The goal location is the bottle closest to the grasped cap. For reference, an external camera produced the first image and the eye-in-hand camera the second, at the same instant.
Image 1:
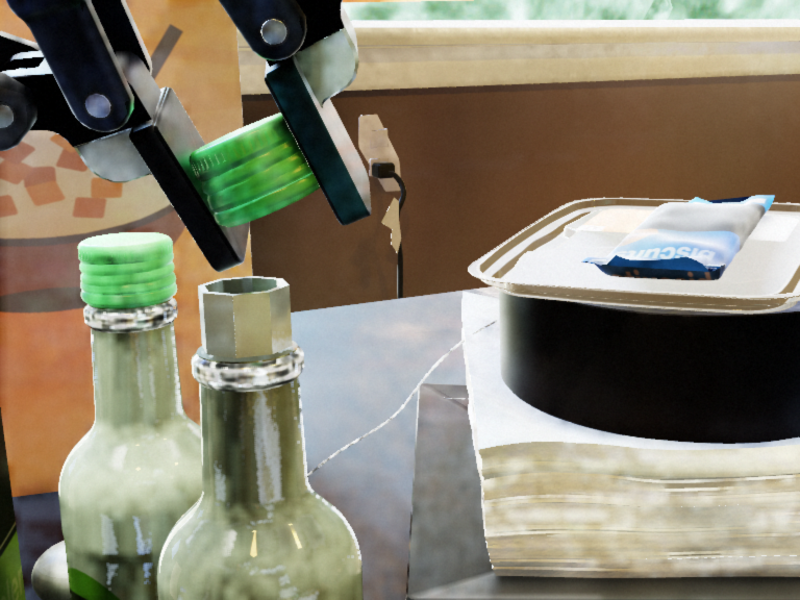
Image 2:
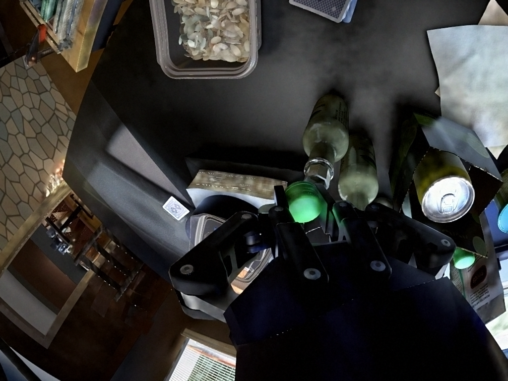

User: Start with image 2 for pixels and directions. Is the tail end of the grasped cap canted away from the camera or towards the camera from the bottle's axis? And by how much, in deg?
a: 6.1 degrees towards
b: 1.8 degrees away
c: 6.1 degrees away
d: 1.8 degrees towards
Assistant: a
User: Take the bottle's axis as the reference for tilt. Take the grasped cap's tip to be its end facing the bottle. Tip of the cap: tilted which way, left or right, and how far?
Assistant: 20.7° to the left
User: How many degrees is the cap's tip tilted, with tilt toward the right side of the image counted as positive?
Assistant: -20.7°
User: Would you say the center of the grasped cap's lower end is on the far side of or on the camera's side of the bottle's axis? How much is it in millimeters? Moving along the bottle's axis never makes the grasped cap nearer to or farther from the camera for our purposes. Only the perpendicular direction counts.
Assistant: 3.4 mm to the camera's side
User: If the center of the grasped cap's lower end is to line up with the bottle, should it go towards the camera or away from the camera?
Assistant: away
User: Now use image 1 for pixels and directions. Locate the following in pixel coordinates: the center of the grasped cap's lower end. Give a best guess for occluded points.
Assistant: (275, 205)
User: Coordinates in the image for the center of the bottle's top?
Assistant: (243, 285)
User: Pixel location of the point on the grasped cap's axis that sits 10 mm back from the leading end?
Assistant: (255, 162)
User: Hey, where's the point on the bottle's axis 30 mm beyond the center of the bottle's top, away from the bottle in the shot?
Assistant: (235, 150)
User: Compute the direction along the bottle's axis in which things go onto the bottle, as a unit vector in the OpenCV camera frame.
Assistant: [0.03, 0.98, 0.22]
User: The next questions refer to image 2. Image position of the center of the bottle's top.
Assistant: (315, 184)
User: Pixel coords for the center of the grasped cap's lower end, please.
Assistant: (300, 194)
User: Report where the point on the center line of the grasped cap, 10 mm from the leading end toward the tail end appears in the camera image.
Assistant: (302, 203)
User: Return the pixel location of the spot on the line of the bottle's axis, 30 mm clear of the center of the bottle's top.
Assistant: (309, 212)
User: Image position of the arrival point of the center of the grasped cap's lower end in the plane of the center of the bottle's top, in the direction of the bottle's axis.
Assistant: (305, 178)
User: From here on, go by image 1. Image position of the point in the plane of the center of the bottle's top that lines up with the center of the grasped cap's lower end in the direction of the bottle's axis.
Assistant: (279, 289)
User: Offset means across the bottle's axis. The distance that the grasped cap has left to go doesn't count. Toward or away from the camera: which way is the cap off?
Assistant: Toward the camera
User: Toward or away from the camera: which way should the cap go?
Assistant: Away from the camera
